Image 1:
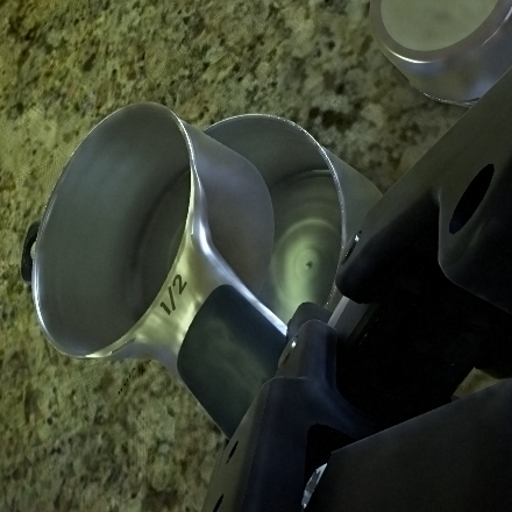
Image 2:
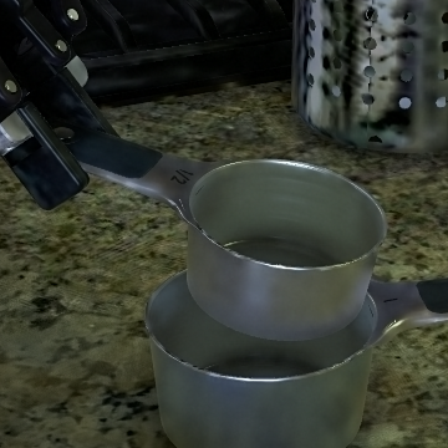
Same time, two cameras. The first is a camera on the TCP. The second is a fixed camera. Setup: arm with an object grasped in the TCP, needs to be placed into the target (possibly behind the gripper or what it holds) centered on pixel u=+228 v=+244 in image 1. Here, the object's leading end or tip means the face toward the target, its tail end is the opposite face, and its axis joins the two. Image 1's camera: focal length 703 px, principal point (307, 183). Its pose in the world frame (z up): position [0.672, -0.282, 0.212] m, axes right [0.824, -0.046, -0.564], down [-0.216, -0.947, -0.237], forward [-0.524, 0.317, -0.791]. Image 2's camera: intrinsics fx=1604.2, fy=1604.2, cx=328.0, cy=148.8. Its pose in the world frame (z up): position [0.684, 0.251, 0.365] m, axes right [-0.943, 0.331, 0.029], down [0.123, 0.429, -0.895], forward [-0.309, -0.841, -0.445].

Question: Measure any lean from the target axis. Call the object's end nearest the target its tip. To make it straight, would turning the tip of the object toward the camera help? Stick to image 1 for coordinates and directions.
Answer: No

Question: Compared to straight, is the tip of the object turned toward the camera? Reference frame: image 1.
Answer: Yes

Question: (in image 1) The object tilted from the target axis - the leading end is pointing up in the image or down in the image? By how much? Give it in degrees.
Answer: Down, 3 degrees

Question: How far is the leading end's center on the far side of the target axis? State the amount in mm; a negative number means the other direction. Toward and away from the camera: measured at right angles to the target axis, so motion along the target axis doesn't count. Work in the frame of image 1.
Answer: 4

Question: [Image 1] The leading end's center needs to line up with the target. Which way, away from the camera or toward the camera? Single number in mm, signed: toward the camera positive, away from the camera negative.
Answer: 4

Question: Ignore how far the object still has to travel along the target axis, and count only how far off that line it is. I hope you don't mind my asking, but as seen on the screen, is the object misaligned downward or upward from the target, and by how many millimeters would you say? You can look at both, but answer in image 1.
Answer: Downward, 5 mm

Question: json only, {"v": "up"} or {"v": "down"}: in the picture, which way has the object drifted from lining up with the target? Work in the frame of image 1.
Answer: {"v": "down"}

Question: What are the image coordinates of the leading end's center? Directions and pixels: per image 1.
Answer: (199, 253)

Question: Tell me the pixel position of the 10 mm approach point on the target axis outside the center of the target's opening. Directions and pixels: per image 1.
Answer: (206, 238)

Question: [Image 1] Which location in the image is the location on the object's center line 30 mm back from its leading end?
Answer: (118, 228)

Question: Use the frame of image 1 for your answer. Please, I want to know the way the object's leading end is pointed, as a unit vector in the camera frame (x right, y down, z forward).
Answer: [0.64, 0.30, 0.70]

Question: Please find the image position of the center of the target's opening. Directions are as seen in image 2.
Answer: (262, 312)

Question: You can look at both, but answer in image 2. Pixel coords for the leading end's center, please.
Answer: (275, 289)

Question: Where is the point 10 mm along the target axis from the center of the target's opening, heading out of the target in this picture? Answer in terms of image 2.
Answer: (262, 289)

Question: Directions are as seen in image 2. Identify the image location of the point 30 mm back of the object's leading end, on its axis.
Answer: (286, 221)

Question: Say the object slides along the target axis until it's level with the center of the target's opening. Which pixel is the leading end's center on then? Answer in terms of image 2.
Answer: (274, 305)

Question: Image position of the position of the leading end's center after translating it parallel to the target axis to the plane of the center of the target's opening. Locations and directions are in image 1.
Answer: (214, 256)

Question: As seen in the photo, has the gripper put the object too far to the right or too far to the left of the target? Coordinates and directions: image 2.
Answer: It has put it too far to the right.

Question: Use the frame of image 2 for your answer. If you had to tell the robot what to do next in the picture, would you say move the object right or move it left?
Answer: I'd say move it left.

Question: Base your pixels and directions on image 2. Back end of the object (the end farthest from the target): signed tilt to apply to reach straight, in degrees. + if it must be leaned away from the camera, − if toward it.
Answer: 3°
